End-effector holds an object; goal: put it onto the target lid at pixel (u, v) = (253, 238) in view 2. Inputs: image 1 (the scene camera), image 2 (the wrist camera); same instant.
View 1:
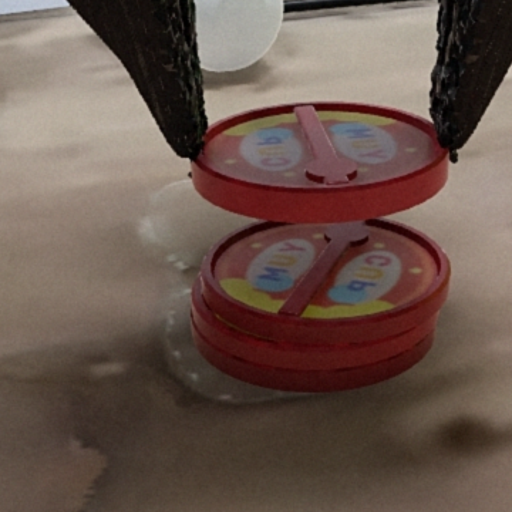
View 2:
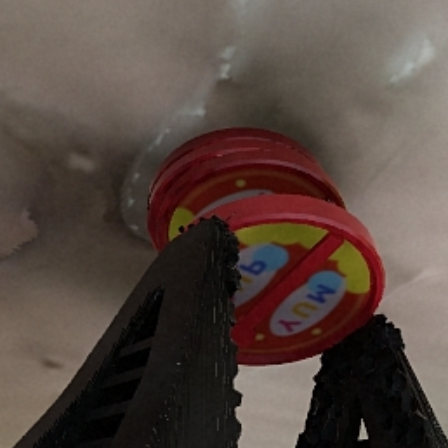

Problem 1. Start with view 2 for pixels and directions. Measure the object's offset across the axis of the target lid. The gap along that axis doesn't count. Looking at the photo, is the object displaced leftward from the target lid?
No
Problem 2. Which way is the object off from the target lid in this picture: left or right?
right
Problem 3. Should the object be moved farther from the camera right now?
Yes
